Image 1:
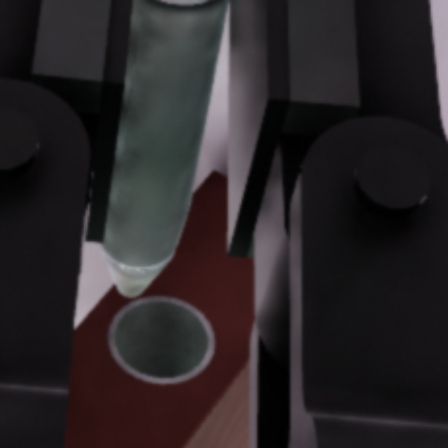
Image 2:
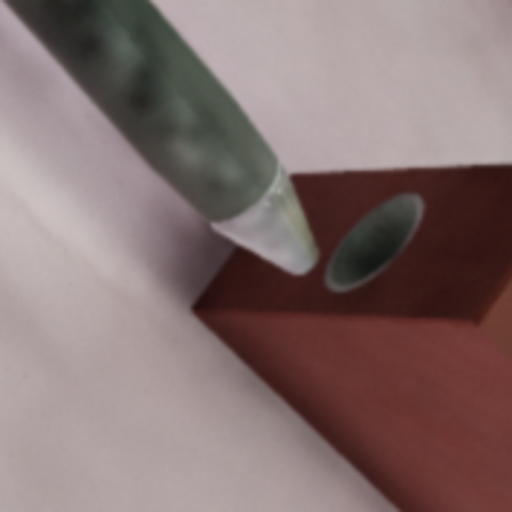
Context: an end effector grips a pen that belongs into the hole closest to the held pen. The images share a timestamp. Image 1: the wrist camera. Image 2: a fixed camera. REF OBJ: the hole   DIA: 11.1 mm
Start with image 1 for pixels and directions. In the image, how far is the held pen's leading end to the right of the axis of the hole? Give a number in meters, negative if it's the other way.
-0.004
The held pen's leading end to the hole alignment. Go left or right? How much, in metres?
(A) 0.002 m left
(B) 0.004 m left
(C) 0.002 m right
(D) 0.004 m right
D
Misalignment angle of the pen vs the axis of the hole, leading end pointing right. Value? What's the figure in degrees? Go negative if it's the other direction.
-1
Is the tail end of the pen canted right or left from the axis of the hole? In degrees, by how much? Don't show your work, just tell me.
1° right
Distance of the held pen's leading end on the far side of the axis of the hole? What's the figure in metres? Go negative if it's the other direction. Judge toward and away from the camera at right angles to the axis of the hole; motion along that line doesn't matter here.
0.004
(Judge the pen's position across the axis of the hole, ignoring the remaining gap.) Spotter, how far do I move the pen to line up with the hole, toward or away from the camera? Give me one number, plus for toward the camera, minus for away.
+4 mm
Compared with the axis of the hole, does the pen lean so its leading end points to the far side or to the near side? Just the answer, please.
far side
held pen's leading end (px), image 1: [130, 287]
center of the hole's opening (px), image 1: [161, 338]
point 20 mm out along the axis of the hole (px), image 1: [177, 228]
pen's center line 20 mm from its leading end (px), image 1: [145, 184]
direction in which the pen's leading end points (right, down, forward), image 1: [-0.10, 0.69, 0.72]
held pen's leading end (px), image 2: [308, 265]
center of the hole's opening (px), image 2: [373, 242]
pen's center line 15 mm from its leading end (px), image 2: [213, 157]
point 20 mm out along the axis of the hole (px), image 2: [237, 105]
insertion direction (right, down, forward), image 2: [0.66, 0.68, 0.32]
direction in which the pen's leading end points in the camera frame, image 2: [0.60, 0.72, 0.35]
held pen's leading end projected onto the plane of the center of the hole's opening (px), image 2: [331, 288]
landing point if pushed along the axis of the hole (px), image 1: [128, 305]
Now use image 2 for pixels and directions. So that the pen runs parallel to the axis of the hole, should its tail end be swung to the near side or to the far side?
far side
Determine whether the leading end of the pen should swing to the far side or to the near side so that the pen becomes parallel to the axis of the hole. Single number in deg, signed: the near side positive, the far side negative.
2
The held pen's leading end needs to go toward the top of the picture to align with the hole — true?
yes
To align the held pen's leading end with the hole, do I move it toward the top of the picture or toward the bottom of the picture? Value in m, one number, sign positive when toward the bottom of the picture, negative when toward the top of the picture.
-0.006
